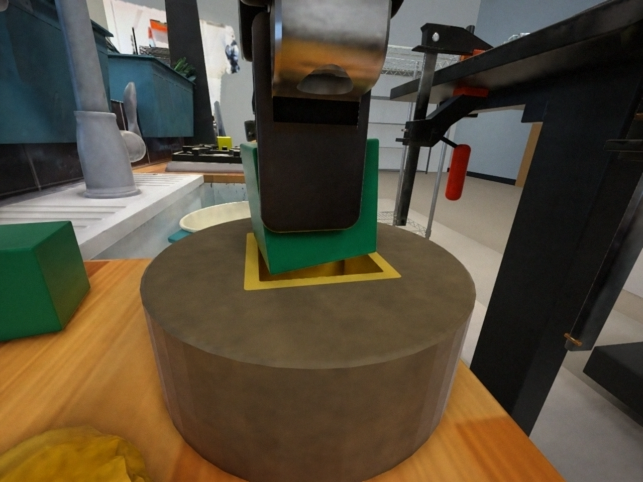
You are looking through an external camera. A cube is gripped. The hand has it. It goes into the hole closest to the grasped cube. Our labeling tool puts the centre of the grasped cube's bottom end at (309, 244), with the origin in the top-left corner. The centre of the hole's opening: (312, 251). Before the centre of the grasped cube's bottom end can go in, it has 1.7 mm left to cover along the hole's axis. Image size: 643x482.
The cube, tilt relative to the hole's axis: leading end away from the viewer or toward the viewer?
Away
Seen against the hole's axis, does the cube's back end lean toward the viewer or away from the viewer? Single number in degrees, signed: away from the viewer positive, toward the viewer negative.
-2
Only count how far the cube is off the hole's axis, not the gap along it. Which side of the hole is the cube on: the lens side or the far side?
the far side
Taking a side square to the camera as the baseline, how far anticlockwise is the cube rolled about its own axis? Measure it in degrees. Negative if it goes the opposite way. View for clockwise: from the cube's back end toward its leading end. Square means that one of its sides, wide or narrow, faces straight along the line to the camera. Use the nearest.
17
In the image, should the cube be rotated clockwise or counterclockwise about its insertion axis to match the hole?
clockwise
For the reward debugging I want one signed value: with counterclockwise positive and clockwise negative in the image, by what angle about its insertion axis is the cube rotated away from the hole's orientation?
7°
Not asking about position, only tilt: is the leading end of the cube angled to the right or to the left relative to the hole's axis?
Right
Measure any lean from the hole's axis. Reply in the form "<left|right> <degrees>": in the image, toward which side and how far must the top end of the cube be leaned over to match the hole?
right 5
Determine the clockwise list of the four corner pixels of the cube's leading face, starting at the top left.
(253, 236), (334, 222), (377, 252), (270, 276)
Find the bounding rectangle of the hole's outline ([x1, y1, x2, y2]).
[256, 232, 384, 281]
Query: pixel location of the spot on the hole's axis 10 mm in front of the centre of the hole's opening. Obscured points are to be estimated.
(313, 219)
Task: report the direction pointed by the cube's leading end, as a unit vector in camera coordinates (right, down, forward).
[0.05, 0.92, 0.38]
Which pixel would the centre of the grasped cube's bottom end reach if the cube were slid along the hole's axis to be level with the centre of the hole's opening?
(309, 249)
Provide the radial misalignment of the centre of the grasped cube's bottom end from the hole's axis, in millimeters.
2 mm
